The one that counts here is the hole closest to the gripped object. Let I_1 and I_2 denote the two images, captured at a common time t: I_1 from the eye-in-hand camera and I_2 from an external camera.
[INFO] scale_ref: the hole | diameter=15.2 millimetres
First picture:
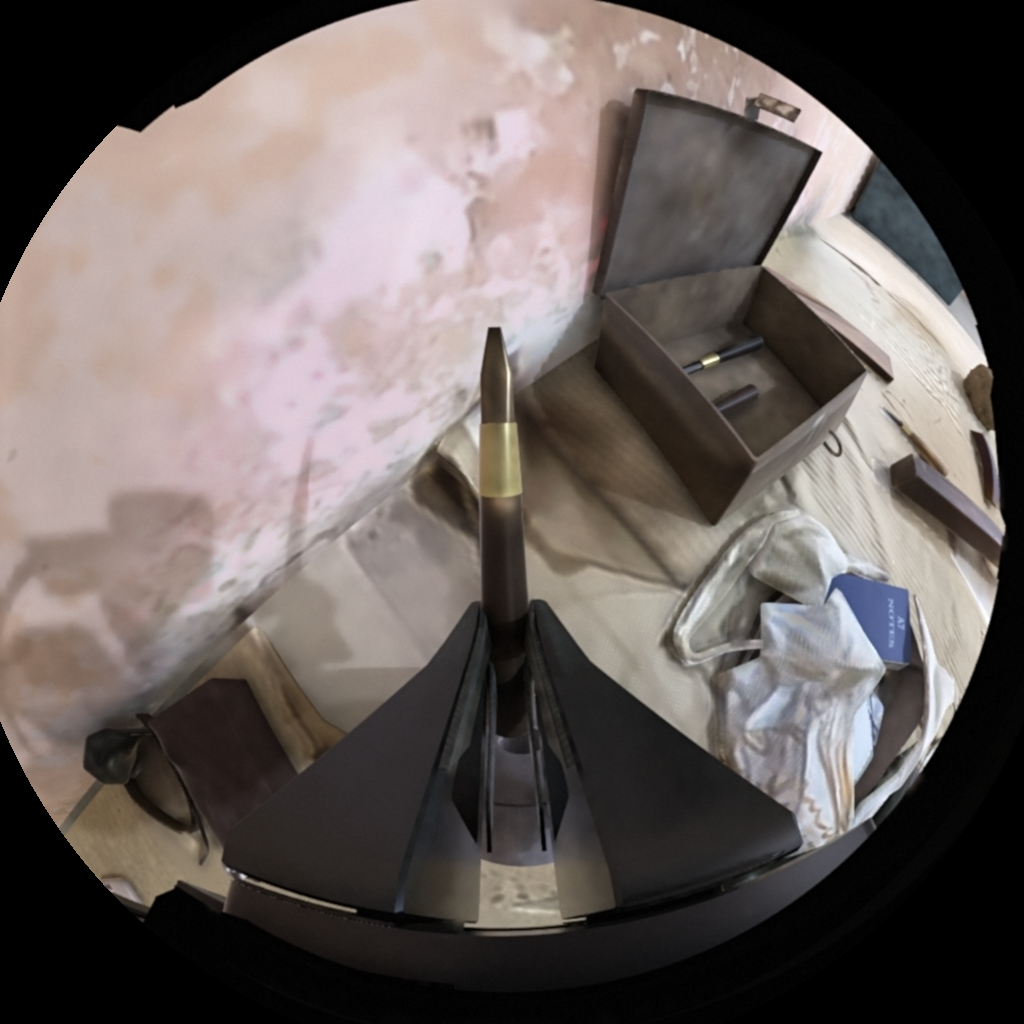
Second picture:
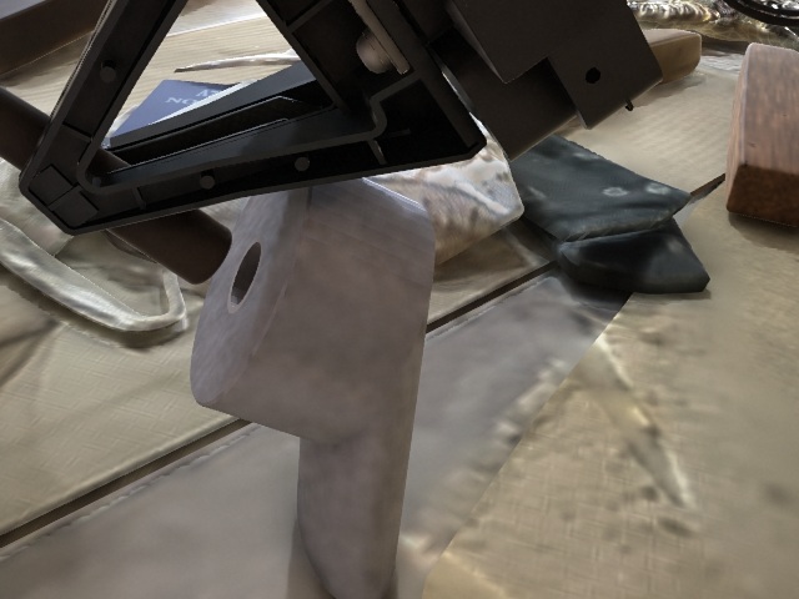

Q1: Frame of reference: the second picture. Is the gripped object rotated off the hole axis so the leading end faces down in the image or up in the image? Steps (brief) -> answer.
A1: Leading end at (215, 259)
30 mm back along its center line: (91, 179)
If it were straight, that would be at (75, 204)
The difference has a component of 29.0 px up in the image
At about 5.05 px/mm, that's 29.0 / 5.05 = 5.7 mm
Its rear end leans asin(5.7 / 30) = 11° that way, so its leading end points down in the image
So: down
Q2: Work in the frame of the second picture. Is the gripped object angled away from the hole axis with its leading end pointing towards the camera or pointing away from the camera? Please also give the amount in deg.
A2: 6° away
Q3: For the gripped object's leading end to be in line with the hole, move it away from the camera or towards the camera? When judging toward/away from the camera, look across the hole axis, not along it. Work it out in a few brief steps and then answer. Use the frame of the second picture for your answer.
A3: The second picture: leading end at (215, 259), hole at (245, 274)
The first picture: leading end at (510, 724), hole at (522, 740)
Let g be the gap along the axis, d the offset away from the second picture's camera, and s the offset downward in the second picture
s ≈ -0.6 mm
In the second picture it looks 7.0 mm out along the axis: 0.97 g + 0.25 d = 7.0
In the first picture it looks -3.3 mm across the axis (right is positive): 0.89 d - 0.46 s = -3.3
Solving: g = 8.3 mm, d = -4.0 mm
So: away
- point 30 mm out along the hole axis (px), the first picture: (519, 658)
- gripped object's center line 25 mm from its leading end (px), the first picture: (507, 661)
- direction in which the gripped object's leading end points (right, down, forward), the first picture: [0.03, 0.96, 0.26]
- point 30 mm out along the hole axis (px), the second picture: (112, 222)
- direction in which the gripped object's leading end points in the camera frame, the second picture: [0.72, 0.51, 0.48]
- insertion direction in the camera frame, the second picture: [0.85, 0.35, 0.41]
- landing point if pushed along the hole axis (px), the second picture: (250, 273)
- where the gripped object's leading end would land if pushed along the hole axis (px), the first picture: (511, 744)
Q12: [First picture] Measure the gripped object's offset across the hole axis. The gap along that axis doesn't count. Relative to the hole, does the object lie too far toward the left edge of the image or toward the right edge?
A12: It lies too far toward the left edge.
